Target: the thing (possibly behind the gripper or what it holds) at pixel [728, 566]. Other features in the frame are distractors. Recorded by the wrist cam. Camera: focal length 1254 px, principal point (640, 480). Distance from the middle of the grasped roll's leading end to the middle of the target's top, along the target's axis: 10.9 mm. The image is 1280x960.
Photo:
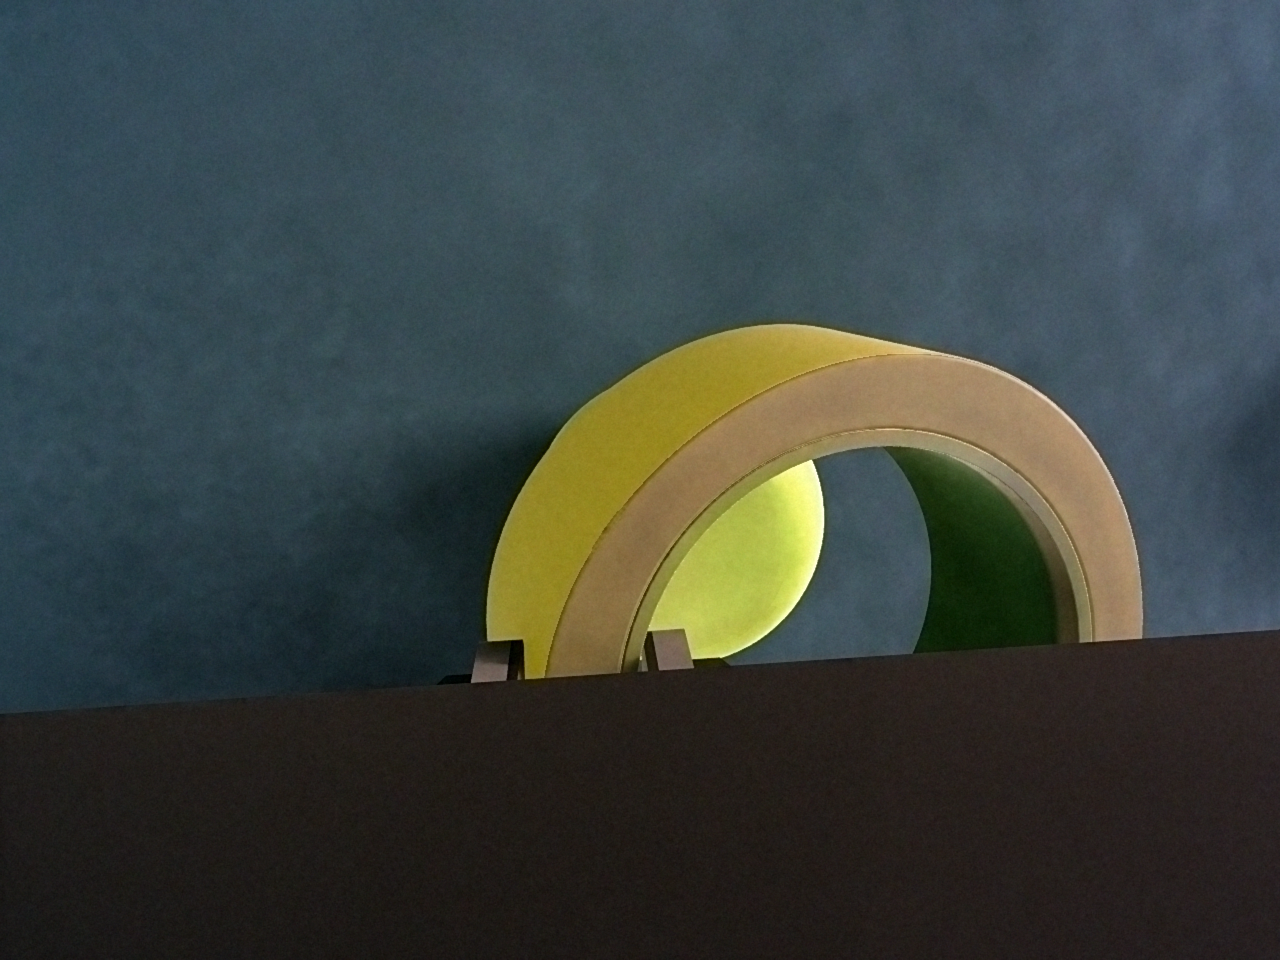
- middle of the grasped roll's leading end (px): (754, 591)
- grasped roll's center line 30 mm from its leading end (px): (817, 642)
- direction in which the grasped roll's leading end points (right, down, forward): [-0.27, -0.20, 0.94]
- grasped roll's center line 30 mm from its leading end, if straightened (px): (820, 654)
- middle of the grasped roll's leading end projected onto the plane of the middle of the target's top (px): (734, 572)

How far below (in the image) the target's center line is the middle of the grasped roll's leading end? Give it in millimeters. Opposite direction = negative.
1.5

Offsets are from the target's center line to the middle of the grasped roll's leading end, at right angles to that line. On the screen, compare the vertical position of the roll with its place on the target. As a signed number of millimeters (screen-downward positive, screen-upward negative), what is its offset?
+1.5 mm

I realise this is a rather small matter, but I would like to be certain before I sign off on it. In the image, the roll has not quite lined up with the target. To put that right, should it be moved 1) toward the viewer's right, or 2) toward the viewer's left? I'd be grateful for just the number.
2

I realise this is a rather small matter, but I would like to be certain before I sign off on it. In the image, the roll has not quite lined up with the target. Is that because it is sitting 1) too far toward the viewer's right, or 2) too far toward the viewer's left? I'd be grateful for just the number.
1

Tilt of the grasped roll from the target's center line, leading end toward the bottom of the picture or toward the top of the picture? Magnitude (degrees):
down, 4°

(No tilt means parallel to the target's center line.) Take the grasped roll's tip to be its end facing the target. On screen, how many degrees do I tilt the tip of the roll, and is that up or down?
4°, up
